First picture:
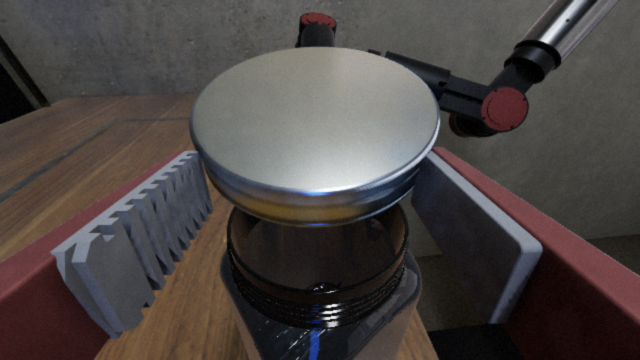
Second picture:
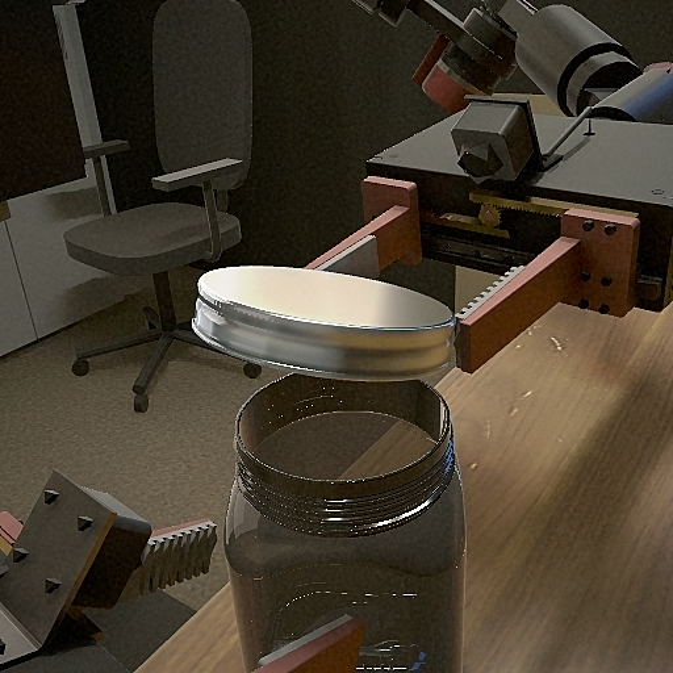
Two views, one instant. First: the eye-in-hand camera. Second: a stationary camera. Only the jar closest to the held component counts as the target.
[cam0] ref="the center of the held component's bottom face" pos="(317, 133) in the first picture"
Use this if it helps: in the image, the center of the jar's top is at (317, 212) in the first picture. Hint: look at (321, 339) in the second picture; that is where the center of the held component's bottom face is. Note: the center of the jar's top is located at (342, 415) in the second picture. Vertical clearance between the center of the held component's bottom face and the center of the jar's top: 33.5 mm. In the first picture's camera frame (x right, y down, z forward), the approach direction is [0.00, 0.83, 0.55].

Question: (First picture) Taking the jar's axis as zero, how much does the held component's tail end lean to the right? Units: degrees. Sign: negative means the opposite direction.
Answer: -1
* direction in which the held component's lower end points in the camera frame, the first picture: [0.02, 0.64, 0.77]
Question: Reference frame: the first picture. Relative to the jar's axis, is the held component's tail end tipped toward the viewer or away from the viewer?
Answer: toward
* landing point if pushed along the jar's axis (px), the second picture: (327, 424)
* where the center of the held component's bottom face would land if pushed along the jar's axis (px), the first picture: (318, 201)
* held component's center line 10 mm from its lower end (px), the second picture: (325, 309)
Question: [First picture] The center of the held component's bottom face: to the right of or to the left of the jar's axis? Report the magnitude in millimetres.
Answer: 0.2 mm right
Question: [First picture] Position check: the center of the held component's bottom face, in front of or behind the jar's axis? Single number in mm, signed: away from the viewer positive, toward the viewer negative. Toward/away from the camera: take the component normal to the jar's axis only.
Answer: +7.5
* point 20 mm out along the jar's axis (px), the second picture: (339, 366)
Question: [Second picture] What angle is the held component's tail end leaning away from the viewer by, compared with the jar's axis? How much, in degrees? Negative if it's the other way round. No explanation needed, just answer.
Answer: +12
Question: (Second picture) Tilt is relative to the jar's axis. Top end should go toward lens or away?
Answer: toward
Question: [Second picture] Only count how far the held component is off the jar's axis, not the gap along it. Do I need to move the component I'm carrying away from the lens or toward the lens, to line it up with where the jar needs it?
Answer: I need to move it away from the lens.
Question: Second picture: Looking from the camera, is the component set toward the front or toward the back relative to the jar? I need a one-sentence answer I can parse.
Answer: It is set toward the front.
